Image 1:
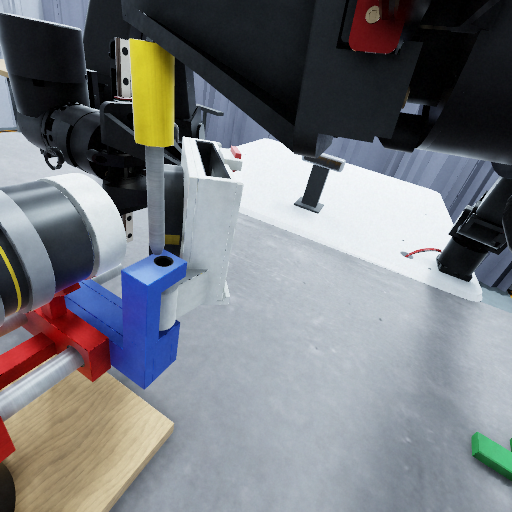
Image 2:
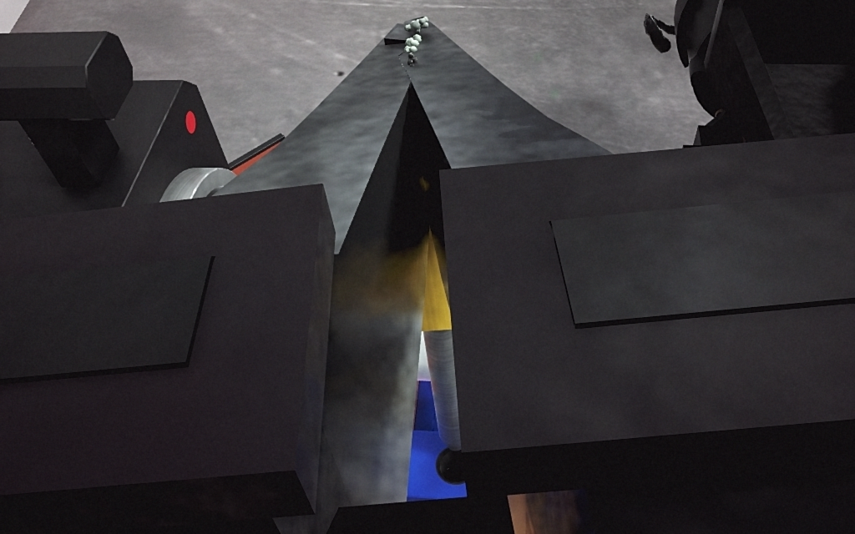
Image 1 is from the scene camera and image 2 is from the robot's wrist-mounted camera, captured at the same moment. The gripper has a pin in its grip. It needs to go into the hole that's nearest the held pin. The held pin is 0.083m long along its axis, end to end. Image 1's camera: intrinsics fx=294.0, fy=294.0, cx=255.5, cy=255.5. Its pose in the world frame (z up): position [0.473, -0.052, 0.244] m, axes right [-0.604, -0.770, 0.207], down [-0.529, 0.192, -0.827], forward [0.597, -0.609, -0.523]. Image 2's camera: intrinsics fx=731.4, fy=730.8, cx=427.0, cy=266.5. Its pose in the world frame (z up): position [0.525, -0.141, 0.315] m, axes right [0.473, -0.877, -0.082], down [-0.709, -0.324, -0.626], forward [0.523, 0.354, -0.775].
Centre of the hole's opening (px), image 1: [163, 261]
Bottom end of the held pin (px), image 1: [157, 253]
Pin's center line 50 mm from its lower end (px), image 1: [154, 145]
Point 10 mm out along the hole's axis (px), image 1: [164, 243]
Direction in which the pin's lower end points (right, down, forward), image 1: [-0.15, 0.84, 0.52]
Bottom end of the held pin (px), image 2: [455, 443]
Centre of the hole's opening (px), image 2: [456, 464]
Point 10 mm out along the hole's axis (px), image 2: [454, 445]
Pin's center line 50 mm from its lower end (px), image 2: [438, 303]
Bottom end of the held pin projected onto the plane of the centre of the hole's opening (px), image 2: [456, 448]
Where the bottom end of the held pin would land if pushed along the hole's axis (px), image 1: [157, 258]
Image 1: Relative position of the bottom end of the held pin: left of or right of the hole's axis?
Left
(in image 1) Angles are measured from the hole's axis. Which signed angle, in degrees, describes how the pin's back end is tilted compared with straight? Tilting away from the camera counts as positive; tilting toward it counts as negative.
+2°
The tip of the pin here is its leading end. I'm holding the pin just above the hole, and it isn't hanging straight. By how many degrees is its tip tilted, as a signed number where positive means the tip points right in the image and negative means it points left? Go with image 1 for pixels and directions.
3°
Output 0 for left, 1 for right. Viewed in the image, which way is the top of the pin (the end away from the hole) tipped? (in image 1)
0
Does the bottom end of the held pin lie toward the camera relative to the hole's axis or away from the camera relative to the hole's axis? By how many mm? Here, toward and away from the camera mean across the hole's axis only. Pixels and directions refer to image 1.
Away, 2.5 mm
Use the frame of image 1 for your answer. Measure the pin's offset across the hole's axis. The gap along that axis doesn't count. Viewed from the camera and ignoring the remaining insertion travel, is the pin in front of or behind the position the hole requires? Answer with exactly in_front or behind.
behind
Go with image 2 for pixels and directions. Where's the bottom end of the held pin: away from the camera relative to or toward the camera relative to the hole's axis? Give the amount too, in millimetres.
Away, 4.0 mm
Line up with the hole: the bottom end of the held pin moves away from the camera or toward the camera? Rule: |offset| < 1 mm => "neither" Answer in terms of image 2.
Toward
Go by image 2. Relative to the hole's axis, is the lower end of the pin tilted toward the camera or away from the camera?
Toward
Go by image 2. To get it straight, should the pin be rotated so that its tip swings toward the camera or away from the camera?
Away from the camera
